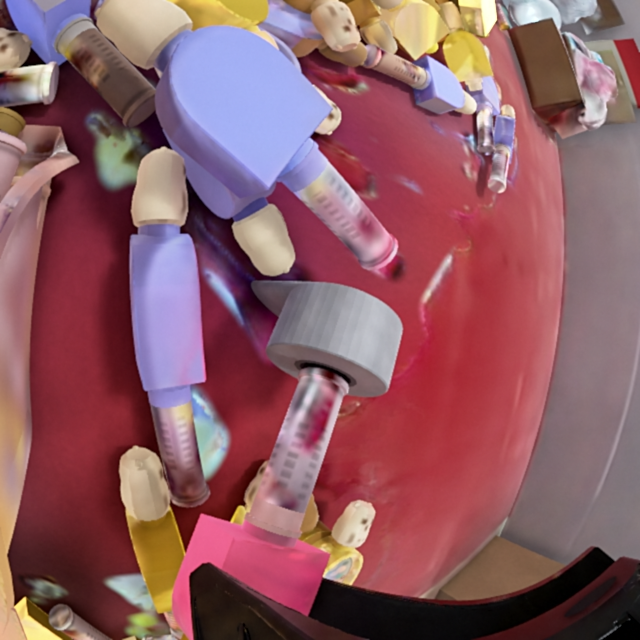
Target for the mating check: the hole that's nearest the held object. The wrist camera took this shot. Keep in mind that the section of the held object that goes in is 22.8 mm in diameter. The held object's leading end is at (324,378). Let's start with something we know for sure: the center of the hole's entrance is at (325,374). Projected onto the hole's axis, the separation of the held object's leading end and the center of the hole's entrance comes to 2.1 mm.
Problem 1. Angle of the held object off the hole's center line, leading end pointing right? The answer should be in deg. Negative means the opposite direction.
0
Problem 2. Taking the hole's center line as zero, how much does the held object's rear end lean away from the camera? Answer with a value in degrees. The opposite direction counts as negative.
-6
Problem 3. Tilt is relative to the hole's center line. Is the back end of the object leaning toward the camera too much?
Yes
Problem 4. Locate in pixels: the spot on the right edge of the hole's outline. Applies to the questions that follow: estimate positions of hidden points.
(351,382)
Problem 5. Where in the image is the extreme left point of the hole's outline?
(299,365)
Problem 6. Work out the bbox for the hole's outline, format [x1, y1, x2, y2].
[299, 362, 351, 384]
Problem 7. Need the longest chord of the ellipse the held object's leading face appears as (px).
52 px
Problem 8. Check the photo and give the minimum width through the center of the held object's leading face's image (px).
18 px
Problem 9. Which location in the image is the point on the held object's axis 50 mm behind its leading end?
(286,486)
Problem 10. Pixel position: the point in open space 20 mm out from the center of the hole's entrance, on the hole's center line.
(310,416)
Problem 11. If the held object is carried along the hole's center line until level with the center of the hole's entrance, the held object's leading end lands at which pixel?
(325,374)
